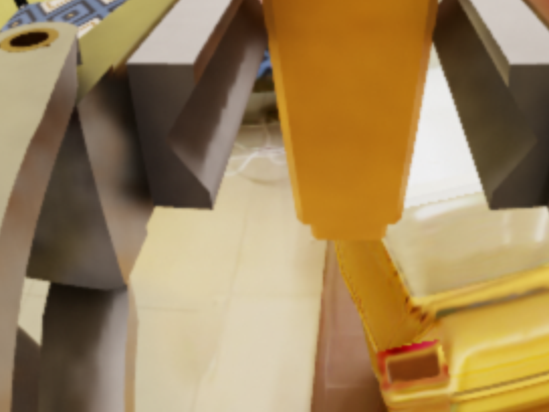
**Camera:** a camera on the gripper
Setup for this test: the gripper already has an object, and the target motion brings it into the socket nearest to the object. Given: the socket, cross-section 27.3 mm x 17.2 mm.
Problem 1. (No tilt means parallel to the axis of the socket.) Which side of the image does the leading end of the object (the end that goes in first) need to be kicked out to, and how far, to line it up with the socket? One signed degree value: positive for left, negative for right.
-7°
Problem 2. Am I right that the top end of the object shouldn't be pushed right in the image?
Yes
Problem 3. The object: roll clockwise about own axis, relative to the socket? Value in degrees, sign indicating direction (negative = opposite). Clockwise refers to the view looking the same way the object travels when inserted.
6
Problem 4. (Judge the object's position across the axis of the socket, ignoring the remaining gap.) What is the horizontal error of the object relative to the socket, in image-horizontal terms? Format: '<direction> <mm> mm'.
left 13 mm
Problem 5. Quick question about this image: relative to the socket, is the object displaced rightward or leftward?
It's displaced leftward.
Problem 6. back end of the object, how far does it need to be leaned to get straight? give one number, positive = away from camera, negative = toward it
+15°
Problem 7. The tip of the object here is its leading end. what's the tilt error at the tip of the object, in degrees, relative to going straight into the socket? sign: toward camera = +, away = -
-15°
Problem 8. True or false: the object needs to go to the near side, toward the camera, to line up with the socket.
True
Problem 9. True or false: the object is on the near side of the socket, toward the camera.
False
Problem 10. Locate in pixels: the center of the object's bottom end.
(348, 219)
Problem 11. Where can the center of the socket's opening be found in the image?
(412, 366)
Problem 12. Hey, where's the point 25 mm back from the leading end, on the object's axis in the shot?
(349, 187)
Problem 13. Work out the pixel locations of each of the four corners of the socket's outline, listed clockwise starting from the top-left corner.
(384, 356), (436, 347), (441, 375), (388, 384)
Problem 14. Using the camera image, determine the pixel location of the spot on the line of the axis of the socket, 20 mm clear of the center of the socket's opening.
(410, 350)
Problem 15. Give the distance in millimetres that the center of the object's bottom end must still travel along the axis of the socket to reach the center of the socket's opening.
Can't tell exactly from this far: probably 110 to 142 mm. A closer look would help.
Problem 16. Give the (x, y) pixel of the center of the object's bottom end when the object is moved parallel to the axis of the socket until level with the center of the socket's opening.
(386, 359)
